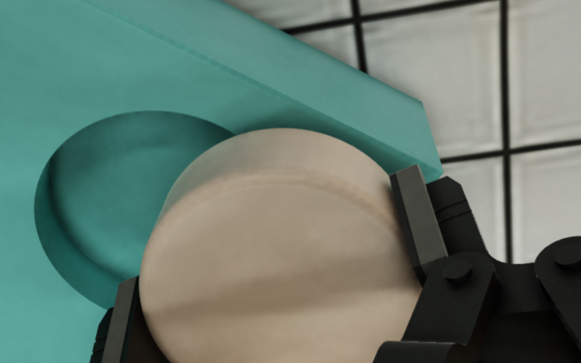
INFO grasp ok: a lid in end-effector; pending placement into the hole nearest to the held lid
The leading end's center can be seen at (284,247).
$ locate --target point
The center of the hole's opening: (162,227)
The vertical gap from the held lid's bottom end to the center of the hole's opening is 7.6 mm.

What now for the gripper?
Tilt the lid's tail end 4° to the right and 7° further from the camera, pivoting on its leading end. Shift the lid 31.4 mm to the left and 3.6 mm further from the camera. Then slide it straight in.
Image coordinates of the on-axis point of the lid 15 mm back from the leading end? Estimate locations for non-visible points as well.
(280,277)
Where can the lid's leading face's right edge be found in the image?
(411,266)
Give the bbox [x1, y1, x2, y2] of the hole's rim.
[34, 110, 292, 325]
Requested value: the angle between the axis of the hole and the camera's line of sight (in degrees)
35
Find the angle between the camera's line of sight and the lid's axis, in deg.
28
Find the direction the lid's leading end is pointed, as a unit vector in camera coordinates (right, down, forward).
[0.11, -0.44, 0.89]
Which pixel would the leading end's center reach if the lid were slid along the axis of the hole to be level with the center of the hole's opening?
(284,230)
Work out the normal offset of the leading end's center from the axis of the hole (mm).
31.6
